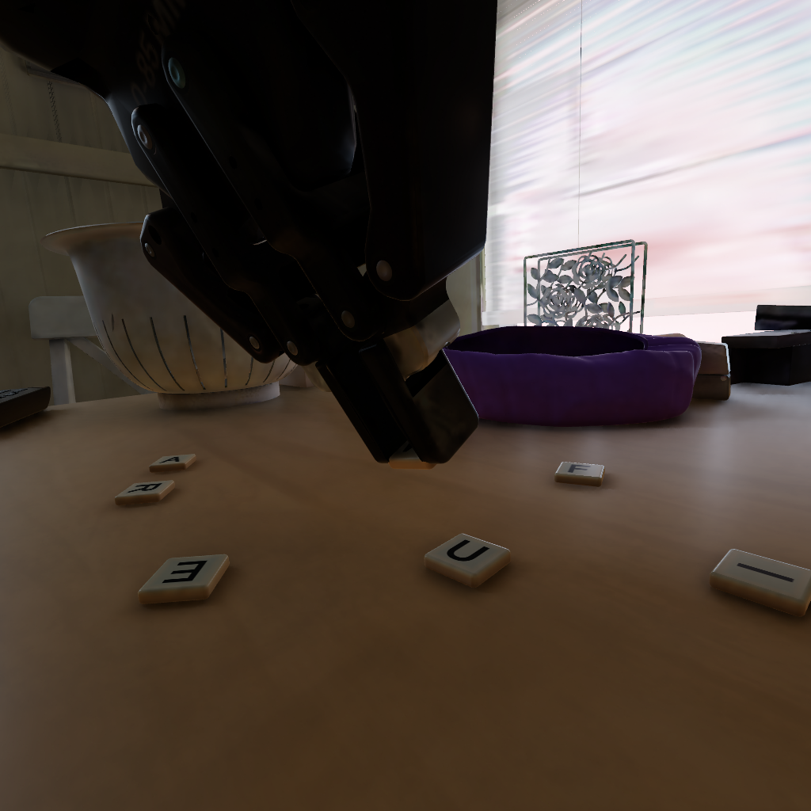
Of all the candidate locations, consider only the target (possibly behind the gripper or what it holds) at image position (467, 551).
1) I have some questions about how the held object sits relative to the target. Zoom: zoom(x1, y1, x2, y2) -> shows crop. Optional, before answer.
zoom(300, 400, 580, 680)
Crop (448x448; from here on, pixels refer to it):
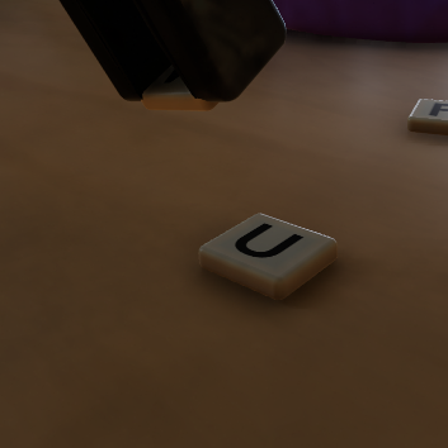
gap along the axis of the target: 28.4 mm
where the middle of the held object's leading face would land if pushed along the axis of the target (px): [213, 223]
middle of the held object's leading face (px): [207, 82]
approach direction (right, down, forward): [0.06, 0.98, 0.18]
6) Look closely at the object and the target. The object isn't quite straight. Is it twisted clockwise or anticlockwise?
clockwise
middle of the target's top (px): [267, 242]
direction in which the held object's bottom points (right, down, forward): [0.46, 0.85, 0.27]
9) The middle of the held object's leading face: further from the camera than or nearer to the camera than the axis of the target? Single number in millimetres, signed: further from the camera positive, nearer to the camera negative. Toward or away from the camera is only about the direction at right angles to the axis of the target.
+7.7
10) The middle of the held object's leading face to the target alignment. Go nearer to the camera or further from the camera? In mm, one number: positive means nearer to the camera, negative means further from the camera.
+7.7
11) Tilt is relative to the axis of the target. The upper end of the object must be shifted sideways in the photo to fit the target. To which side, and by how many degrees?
Right, 23.3°
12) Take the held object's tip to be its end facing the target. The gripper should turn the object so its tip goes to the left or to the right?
So the tip goes to the left.
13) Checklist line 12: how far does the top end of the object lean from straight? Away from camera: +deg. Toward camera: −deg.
-9.4°
